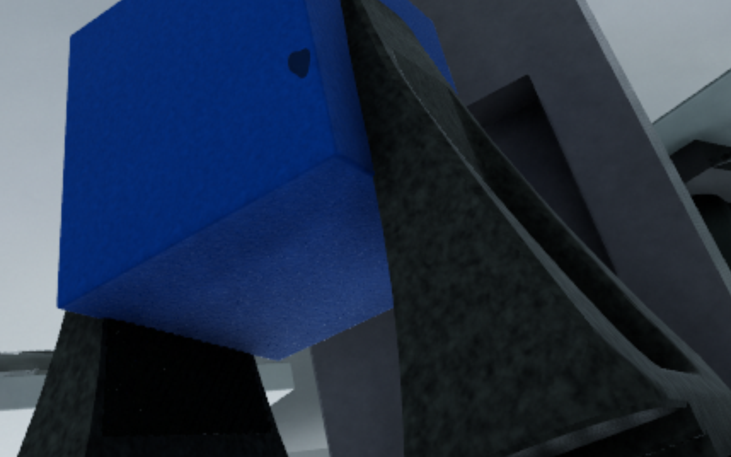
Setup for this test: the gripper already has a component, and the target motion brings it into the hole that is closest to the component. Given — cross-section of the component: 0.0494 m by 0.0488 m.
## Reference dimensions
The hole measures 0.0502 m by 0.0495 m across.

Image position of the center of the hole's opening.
[473, 213]

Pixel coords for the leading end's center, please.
[361, 182]

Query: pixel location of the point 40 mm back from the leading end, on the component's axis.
[218, 105]

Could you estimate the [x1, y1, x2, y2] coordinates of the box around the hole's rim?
[359, 73, 618, 365]

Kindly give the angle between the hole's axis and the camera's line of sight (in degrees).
28°

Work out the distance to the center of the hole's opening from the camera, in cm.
19.4 cm

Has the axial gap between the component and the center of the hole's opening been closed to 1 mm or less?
no

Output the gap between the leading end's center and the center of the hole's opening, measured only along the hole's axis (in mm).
43.6 mm

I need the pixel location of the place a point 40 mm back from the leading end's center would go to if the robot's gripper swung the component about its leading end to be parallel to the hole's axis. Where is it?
[224, 116]

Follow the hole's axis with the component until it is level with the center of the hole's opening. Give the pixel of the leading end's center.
[462, 231]

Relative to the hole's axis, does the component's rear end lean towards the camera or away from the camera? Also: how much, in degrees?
away, 3°

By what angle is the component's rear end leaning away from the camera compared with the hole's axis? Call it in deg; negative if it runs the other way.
+3

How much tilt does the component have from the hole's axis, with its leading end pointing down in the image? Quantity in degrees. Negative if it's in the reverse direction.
+1

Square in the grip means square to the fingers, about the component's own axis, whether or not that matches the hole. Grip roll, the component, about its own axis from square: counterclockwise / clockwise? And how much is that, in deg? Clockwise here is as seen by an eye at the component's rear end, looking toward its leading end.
0°

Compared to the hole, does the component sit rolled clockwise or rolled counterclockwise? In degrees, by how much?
0°
